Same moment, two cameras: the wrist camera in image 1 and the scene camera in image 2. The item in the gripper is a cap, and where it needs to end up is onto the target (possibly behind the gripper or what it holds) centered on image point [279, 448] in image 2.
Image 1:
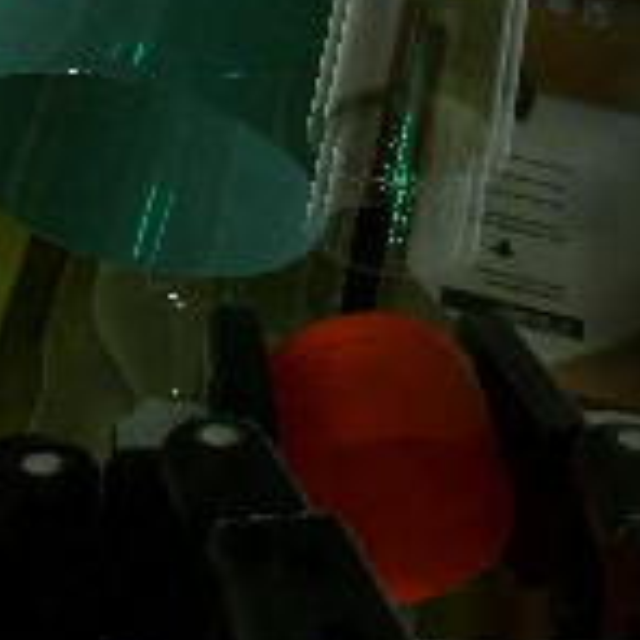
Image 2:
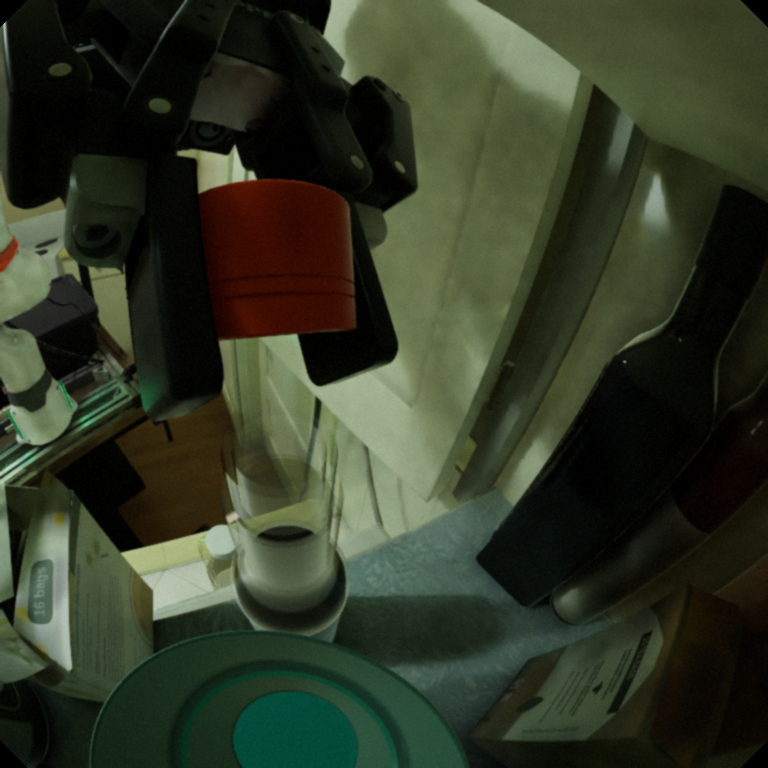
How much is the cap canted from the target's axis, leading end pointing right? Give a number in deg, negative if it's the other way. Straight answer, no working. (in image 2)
4

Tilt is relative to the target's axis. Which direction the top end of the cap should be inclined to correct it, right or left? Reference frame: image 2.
It should be inclined to the right.
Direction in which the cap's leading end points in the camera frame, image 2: [0.05, 0.99, 0.15]
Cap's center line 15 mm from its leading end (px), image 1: (379, 481)
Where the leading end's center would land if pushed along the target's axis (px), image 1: (390, 231)
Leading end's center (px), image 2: (266, 336)

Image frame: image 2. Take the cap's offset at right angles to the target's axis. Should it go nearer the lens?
Yes

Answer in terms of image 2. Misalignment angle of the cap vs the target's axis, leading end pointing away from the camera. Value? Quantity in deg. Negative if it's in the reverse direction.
-32

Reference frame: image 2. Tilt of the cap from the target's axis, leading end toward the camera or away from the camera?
Toward
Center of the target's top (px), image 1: (389, 240)
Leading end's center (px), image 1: (362, 399)
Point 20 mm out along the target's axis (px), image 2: (276, 374)
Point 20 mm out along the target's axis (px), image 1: (368, 362)
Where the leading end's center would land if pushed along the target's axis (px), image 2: (270, 440)
